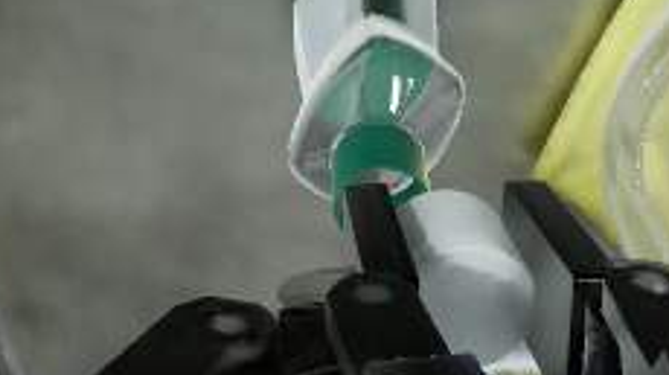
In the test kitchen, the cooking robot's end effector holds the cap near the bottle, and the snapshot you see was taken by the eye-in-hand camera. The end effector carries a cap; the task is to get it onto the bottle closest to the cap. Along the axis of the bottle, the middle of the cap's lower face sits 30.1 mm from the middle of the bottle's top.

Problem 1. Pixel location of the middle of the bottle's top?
[382, 207]
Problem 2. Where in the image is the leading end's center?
[439, 250]
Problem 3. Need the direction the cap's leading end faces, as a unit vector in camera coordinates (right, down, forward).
[-0.07, -0.35, 0.94]
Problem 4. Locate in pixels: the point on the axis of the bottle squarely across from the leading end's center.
[392, 308]
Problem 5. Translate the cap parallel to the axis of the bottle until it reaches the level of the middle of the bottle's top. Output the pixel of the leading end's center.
[423, 153]
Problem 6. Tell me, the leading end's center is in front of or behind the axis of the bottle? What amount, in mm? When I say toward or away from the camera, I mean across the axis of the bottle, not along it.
in front, 11.8 mm
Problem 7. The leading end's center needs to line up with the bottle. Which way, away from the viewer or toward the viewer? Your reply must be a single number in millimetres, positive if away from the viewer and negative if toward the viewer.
11.8
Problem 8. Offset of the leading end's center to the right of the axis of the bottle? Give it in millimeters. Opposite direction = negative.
9.5
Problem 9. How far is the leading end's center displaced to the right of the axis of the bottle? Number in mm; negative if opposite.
9.5
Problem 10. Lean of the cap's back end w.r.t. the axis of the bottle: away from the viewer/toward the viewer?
toward
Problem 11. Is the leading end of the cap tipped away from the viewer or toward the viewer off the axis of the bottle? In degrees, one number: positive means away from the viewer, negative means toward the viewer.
8.0
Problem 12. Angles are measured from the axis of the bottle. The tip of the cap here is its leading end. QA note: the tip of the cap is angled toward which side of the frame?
Left
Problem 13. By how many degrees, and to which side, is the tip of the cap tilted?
6.5° to the left
